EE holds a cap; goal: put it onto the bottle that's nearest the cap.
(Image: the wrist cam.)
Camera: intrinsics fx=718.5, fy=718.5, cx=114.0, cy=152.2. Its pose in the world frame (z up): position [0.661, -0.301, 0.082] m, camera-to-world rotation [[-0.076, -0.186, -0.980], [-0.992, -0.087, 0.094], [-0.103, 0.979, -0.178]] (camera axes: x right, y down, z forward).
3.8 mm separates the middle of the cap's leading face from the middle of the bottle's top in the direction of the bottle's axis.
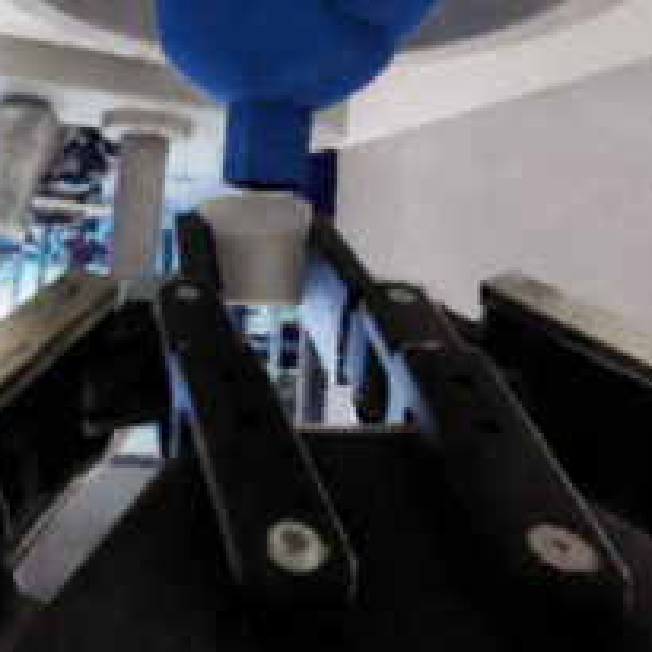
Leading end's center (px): (253, 203)
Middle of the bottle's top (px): (263, 186)
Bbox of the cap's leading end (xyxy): [198, 195, 310, 209]
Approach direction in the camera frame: [0.10, -0.98, 0.18]
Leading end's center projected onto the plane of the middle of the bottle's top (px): (254, 186)
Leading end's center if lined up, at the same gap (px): (262, 202)
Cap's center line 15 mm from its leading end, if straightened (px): (248, 268)

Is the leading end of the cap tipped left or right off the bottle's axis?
Left

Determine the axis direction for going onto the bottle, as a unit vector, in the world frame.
[0.00, 0.00, -1.00]

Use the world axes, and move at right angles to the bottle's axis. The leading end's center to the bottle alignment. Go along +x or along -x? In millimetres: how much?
Hard to tell from this view: somewhere between 2.0 mm -x and 14.0 mm +x. A closer look or another angle would help.

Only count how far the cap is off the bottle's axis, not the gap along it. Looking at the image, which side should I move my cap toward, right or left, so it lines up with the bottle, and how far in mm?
Right, 2.0 mm

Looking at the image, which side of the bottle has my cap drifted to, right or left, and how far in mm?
Left, 2.0 mm

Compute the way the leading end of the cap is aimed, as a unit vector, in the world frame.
[-0.01, 0.07, -1.00]

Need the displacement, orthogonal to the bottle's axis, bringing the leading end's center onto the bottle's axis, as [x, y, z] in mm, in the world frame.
[2.2, -1.8, 0.0]

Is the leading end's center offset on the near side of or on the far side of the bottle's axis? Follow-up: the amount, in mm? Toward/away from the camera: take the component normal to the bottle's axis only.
Unclear from this view: somewhere between 12.0 mm to the near side and 9.0 mm to the far side. I'd look again from closer, or from another side.
